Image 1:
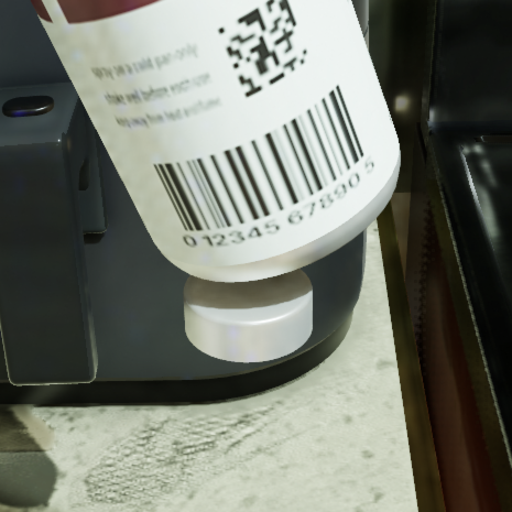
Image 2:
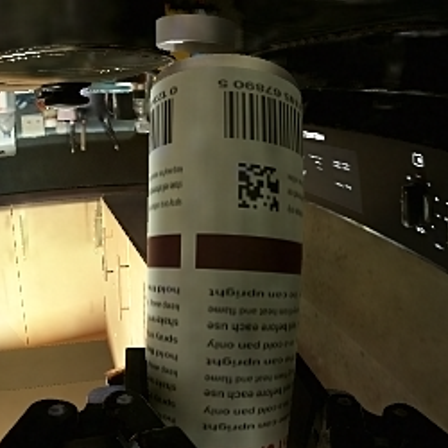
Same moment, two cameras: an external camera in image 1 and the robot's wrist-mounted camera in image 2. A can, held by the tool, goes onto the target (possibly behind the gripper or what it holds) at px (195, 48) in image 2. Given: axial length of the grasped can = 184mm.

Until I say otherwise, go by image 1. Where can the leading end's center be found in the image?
(279, 205)
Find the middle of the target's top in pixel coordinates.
(247, 285)
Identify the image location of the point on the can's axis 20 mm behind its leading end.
(245, 124)
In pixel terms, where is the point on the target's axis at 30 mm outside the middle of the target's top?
(243, 150)
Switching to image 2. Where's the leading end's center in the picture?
(225, 83)
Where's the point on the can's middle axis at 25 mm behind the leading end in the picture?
(226, 146)
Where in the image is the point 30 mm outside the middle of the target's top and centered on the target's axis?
(194, 132)
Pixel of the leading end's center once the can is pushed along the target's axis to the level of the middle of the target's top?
(226, 54)
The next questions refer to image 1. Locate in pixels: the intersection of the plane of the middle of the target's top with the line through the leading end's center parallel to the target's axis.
(279, 251)
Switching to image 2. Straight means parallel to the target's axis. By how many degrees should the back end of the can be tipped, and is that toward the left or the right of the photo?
2°, toward the left.
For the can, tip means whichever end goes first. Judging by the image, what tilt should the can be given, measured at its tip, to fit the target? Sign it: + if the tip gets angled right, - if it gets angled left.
2°
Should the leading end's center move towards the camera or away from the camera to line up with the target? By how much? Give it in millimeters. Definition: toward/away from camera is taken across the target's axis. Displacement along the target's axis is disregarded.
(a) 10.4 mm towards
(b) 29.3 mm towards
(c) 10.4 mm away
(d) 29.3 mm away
a
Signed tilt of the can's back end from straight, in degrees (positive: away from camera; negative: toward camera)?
-20°
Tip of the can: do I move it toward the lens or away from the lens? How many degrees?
Toward the lens, 20°
